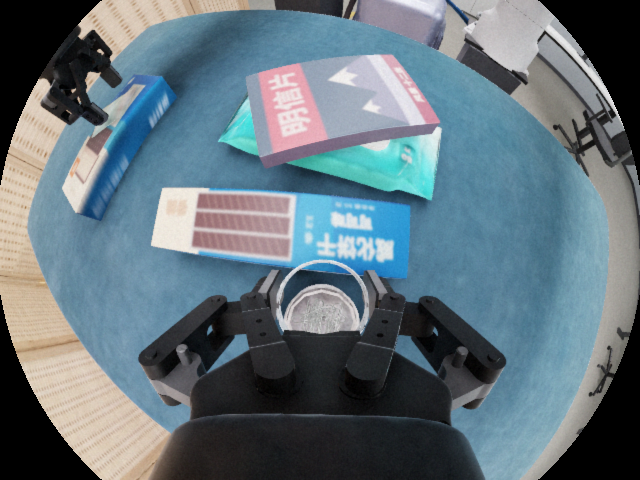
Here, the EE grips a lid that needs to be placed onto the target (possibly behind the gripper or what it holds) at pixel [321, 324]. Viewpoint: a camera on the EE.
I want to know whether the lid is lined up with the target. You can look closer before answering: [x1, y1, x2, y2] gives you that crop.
[240, 200, 430, 390]
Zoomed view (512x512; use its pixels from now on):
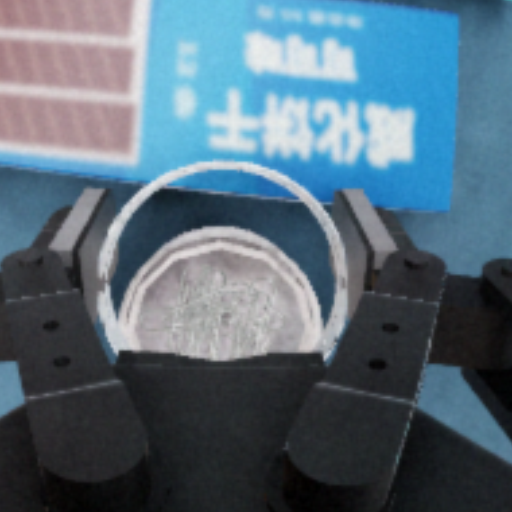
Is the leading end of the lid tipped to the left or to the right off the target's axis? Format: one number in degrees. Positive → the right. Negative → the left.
0
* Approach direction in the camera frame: [0.00, 0.15, 0.99]
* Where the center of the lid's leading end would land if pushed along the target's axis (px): (222, 277)
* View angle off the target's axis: 13°
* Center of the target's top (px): (220, 336)
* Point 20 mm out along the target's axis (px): (220, 355)
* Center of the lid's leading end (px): (222, 282)
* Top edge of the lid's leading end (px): (222, 169)
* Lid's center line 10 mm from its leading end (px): (223, 286)
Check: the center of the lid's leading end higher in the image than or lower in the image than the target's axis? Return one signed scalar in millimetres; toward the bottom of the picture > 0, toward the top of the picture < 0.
-16.2
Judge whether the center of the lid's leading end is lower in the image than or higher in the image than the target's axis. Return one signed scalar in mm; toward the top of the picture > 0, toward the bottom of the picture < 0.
16.2
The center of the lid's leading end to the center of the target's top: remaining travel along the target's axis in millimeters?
Hard to tell from nearly end-on: probably 0 to 17 mm. A side view would help.
